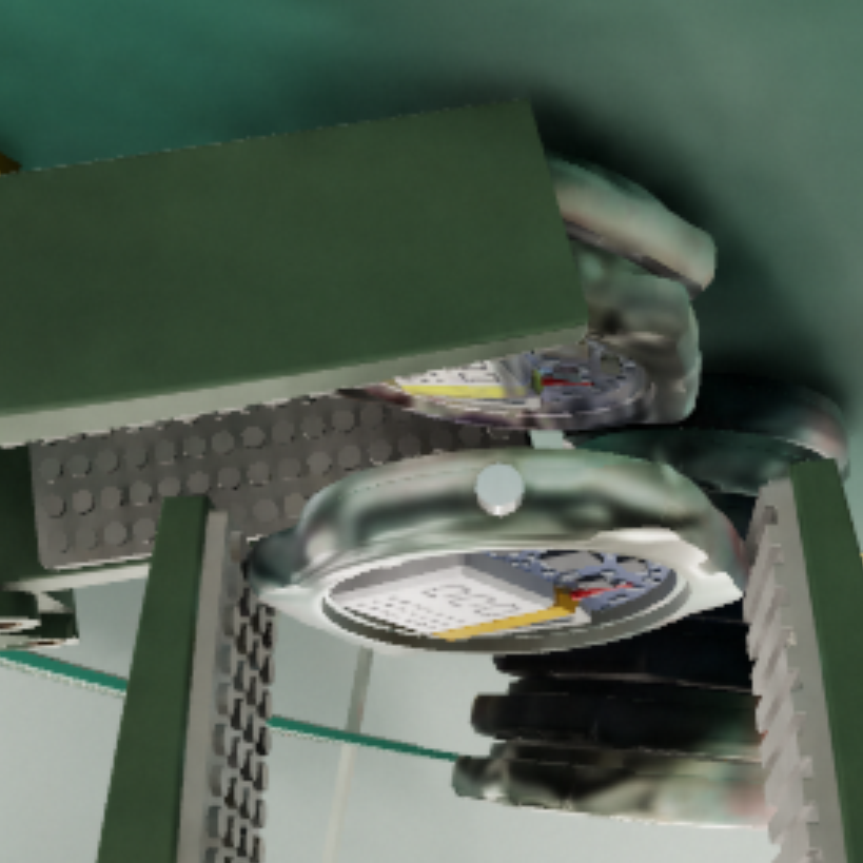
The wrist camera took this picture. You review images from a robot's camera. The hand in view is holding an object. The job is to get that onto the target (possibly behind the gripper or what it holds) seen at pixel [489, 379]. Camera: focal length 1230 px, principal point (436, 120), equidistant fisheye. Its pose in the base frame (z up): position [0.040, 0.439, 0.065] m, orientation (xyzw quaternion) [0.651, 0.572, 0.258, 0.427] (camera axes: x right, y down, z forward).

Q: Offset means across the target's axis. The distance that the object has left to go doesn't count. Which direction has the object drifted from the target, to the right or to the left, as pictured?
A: It has drifted to the right.
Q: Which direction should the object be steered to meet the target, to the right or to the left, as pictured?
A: It should be steered to the left.
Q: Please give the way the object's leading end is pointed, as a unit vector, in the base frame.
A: [0.11, -0.19, -0.98]
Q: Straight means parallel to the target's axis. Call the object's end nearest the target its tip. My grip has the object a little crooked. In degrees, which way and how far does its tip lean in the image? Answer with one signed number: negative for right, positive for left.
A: 9.2°
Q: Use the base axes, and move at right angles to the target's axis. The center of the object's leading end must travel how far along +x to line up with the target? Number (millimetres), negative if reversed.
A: 4
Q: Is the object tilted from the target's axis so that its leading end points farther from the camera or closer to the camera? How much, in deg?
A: Farther, 8.5°
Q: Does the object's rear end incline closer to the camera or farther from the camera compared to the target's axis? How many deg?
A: Closer, 8.5°
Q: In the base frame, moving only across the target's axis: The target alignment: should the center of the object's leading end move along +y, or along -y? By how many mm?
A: -y, 5 mm
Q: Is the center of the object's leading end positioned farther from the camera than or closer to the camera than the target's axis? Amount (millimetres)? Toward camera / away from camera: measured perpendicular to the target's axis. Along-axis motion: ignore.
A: Closer, 5 mm
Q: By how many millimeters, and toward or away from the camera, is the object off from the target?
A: 5 mm toward the camera.
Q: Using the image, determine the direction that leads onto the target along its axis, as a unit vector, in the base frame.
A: [0.00, 0.00, -1.00]
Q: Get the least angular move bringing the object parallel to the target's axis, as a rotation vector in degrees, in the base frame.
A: [11, 6, 0]
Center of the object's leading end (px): (503, 522)
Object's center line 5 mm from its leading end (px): (504, 567)
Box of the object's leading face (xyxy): [297, 440, 707, 583]
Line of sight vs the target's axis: 71.4°
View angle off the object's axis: 69.8°
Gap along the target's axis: 17 mm
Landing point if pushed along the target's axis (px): (524, 370)
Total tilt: 12.6°
